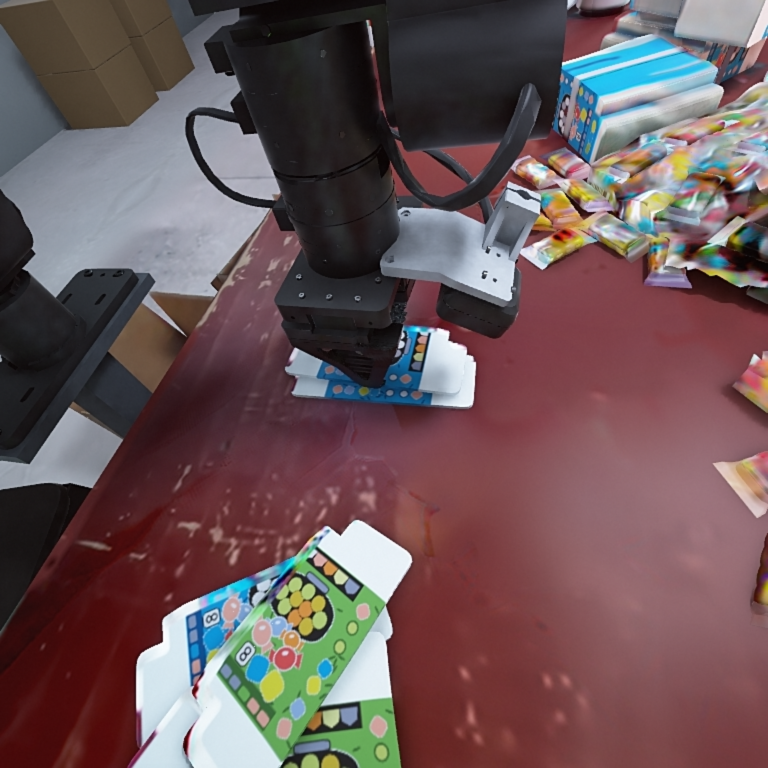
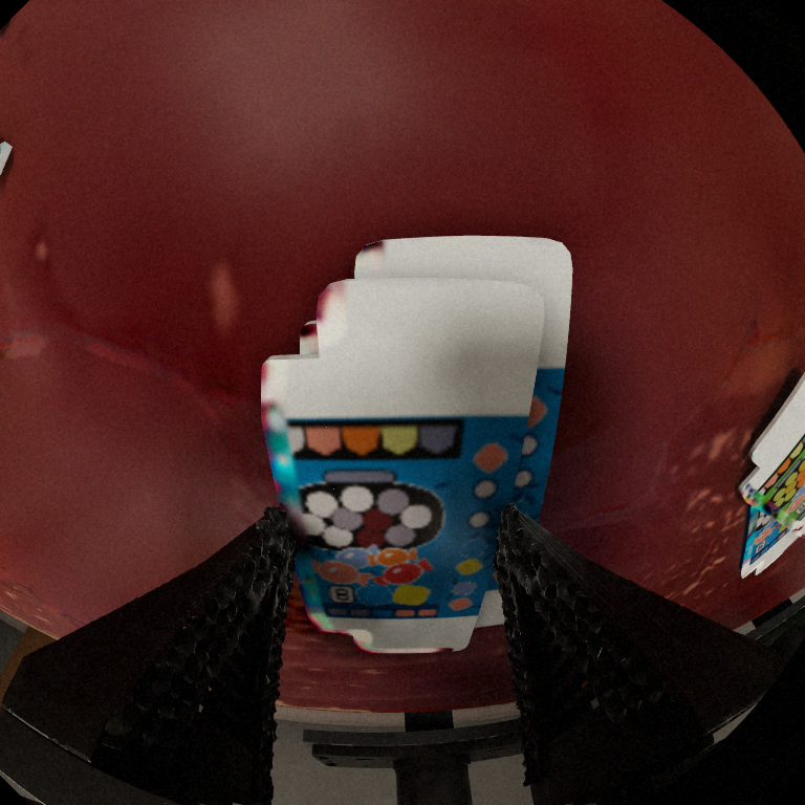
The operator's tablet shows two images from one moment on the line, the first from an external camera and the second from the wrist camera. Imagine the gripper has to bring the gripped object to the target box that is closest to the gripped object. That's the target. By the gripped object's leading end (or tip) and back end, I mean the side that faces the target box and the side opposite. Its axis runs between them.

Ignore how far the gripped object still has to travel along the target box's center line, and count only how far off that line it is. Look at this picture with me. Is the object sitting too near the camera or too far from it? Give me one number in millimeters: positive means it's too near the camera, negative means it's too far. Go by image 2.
-7.1 mm

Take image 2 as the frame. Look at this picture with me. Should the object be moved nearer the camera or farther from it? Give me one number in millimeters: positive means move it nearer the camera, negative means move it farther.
+7.1 mm

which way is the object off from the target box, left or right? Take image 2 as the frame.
left

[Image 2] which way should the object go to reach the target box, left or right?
right

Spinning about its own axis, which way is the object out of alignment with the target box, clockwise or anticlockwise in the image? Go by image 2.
It's out clockwise.
